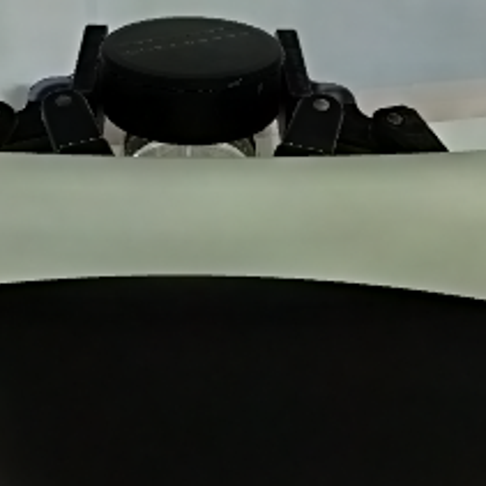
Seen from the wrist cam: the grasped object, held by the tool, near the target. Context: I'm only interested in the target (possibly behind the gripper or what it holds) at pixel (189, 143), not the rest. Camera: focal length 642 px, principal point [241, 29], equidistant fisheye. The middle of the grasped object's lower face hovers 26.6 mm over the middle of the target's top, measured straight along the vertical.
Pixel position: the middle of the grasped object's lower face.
[190, 102]

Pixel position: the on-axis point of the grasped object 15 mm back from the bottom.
[191, 57]

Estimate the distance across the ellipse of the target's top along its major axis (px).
141 px

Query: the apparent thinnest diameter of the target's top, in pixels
86 px

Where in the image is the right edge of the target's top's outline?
[260, 144]

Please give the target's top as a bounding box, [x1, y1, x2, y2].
[119, 104, 260, 190]

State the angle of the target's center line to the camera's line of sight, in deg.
52°

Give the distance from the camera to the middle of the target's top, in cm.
22.4 cm

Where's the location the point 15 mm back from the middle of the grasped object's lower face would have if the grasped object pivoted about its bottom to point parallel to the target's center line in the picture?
[191, 60]

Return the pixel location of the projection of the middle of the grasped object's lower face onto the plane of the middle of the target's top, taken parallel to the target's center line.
[190, 169]

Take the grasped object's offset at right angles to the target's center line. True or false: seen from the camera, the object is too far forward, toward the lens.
True

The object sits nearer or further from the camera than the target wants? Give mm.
Nearer, 13.8 mm.

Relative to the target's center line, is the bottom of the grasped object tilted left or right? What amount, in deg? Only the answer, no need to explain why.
0°

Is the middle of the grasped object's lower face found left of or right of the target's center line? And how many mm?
Right, 0.1 mm

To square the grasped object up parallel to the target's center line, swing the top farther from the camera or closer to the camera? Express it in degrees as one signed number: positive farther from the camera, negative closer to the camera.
-9

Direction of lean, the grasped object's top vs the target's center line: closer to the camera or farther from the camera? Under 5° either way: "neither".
Farther

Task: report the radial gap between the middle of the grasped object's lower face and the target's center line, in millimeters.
13.8 mm
